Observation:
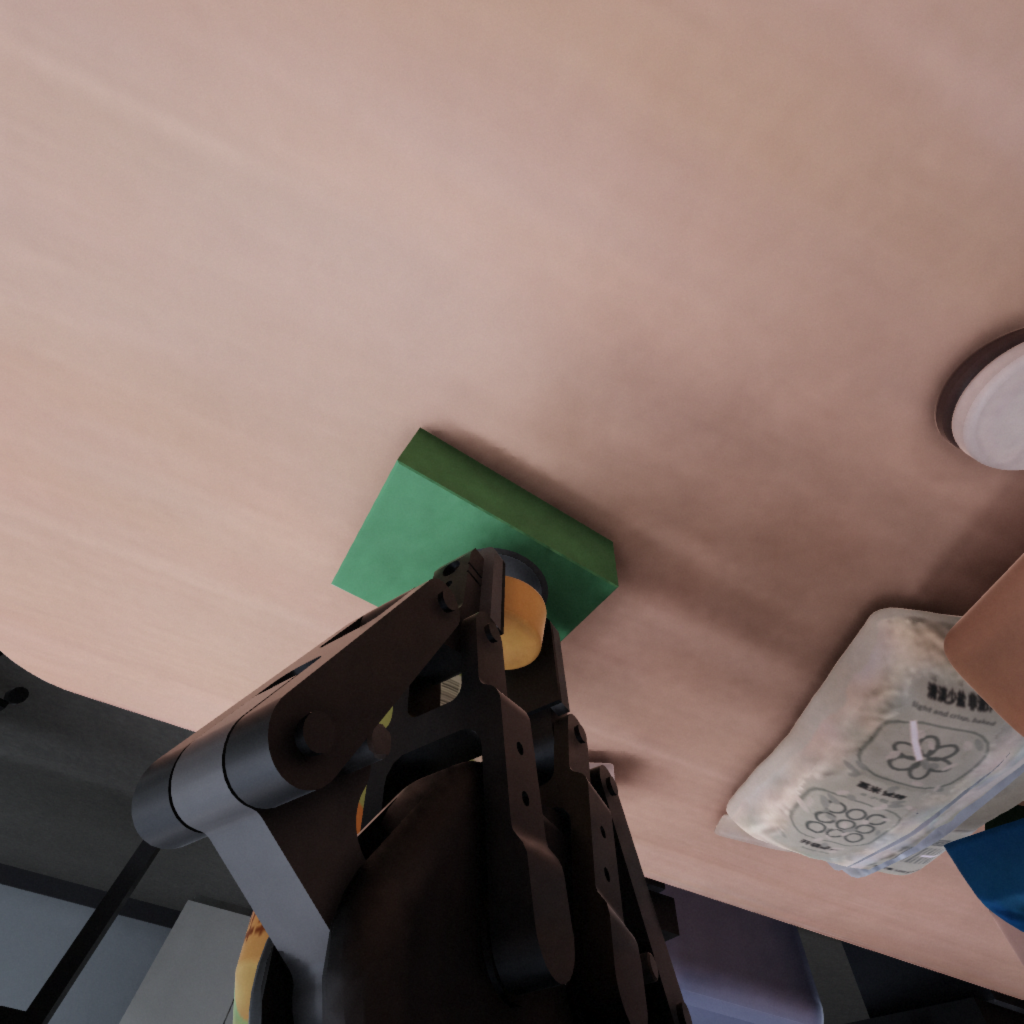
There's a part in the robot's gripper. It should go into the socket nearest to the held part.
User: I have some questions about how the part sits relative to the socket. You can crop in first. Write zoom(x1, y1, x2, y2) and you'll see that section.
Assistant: zoom(410, 490, 620, 700)
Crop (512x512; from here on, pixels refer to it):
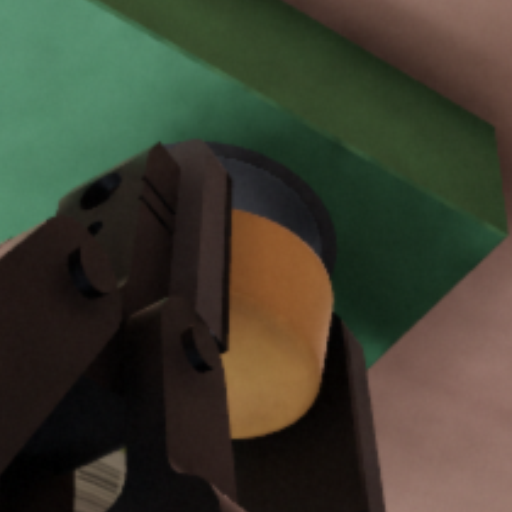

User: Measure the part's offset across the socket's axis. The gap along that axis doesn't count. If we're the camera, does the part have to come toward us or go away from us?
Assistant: away from us

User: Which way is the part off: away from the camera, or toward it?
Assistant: toward
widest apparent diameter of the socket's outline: 222 px
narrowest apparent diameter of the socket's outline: 165 px
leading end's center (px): (227, 281)

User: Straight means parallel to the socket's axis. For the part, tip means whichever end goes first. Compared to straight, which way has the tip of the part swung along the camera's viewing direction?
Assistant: Toward the camera

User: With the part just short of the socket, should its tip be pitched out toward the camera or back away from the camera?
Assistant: Back away from the camera
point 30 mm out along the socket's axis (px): (181, 388)

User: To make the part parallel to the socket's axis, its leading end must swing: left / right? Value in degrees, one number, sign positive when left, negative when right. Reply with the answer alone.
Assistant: +3

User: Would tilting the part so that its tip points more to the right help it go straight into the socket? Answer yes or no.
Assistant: no
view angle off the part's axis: 48 degrees
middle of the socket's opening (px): (209, 243)
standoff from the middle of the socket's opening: 16.3 mm
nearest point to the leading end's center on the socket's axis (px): (195, 316)
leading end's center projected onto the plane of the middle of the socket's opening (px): (240, 208)
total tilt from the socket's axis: 5 degrees
